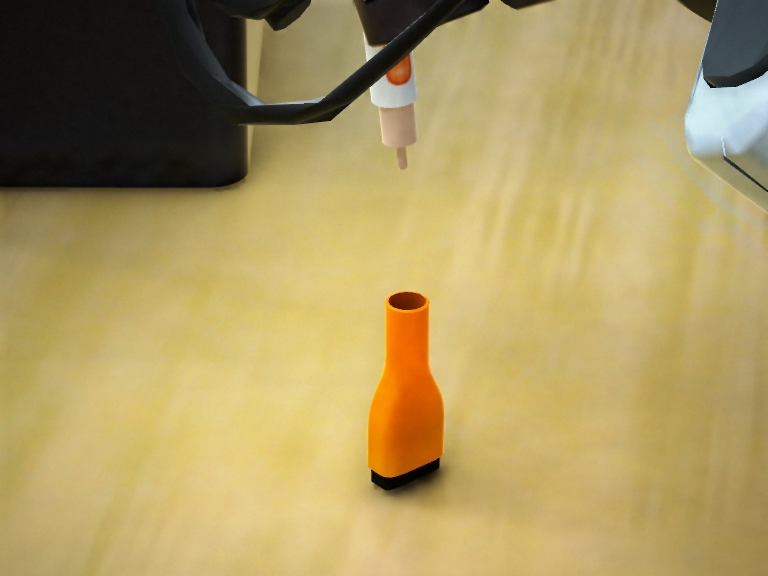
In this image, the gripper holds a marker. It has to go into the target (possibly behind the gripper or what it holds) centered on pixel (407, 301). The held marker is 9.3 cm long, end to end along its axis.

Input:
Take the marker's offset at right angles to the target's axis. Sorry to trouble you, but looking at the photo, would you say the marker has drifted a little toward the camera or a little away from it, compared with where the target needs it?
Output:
toward
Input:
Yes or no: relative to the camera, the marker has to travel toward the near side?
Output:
No
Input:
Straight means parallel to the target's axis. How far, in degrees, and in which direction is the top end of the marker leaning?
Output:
6° to the left
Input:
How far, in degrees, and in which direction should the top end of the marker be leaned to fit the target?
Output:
6° to the right
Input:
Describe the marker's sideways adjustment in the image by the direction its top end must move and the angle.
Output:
Right, 6°
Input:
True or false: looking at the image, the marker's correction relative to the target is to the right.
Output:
True
